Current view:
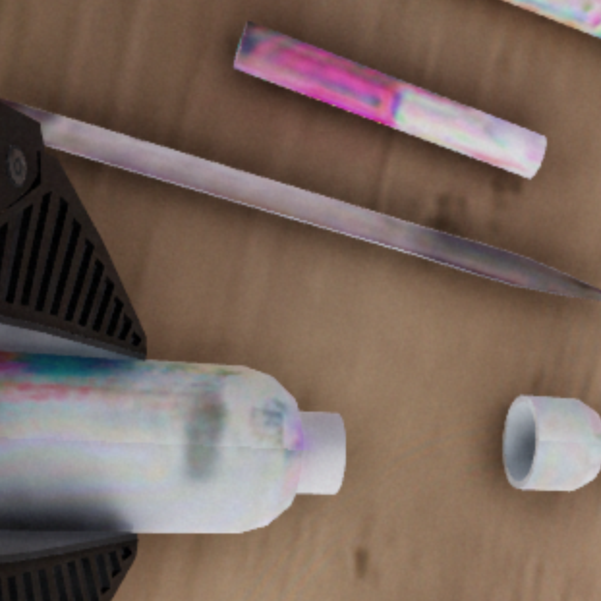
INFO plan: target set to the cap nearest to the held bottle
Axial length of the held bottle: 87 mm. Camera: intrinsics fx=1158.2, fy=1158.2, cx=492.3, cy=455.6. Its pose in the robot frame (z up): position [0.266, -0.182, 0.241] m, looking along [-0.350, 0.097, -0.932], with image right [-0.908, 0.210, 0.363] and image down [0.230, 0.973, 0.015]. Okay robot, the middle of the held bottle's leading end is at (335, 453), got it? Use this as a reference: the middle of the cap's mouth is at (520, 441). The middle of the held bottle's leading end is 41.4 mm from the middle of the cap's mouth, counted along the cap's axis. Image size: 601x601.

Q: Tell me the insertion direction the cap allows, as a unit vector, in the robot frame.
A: [-0.96, 0.28, 0.00]
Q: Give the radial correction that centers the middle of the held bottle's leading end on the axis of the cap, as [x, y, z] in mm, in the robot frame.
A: [-1.2, -4.2, -8.0]
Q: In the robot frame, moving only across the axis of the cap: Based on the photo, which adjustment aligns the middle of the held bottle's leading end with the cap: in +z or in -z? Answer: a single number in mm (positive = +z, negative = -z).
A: -8.0
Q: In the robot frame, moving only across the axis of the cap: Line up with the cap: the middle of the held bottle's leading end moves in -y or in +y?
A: -y
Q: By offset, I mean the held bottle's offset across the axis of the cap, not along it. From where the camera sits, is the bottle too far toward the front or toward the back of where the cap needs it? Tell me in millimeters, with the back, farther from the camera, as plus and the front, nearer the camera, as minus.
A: -8.1 mm
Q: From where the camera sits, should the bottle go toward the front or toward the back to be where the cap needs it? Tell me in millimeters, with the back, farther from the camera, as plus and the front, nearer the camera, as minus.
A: +8.1 mm
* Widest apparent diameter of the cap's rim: 79 px
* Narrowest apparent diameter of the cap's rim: 31 px
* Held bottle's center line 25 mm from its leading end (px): (201, 448)
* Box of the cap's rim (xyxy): [505, 402, 536, 481]
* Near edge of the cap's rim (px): (536, 442)
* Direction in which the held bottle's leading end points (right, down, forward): [0.92, 0.04, 0.38]
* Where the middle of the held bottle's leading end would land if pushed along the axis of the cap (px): (534, 463)
